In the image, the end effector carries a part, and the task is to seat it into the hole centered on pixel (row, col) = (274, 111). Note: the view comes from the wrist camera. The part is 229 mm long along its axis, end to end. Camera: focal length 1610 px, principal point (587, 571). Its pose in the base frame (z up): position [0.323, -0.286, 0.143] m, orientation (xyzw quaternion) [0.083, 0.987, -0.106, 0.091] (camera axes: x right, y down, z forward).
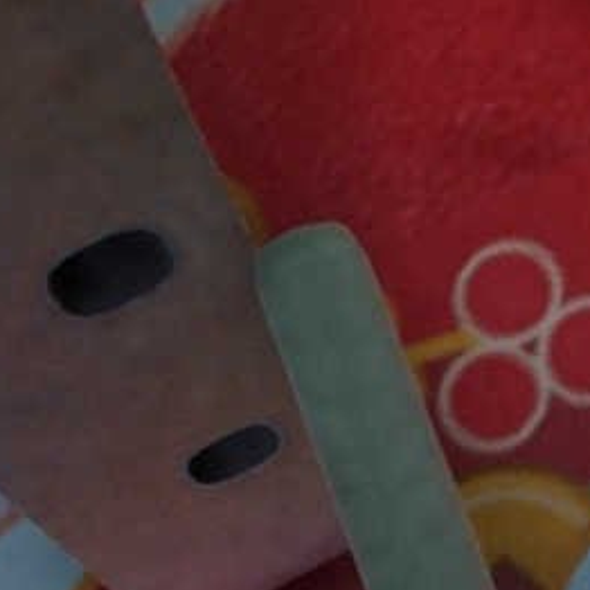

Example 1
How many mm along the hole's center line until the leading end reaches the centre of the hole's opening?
3.9 mm
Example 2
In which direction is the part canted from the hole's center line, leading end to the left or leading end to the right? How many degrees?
Right, 7.0°
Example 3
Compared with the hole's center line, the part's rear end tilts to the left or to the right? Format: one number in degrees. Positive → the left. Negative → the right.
7.0
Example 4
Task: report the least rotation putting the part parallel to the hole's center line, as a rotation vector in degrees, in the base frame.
[1, 0, 7]
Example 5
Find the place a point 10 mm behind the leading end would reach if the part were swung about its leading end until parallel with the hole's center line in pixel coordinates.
(382, 392)
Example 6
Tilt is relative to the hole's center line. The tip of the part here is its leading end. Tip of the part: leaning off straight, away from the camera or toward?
Toward
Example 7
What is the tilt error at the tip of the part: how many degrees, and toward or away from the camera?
2.4° toward the camera
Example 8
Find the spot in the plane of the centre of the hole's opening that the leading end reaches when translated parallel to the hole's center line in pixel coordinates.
(269, 182)
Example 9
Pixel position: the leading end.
(300, 239)
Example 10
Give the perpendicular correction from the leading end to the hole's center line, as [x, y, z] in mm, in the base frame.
[9.2, 3.4, 0.5]
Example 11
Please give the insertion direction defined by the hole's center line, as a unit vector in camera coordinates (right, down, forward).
[-0.47, -0.84, 0.27]
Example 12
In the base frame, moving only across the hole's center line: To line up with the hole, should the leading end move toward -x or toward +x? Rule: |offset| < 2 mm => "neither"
+x
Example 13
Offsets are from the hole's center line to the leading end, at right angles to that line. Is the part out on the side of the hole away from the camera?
No
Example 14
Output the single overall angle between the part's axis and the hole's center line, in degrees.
7.4°
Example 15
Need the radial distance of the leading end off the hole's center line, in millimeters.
9.8 mm
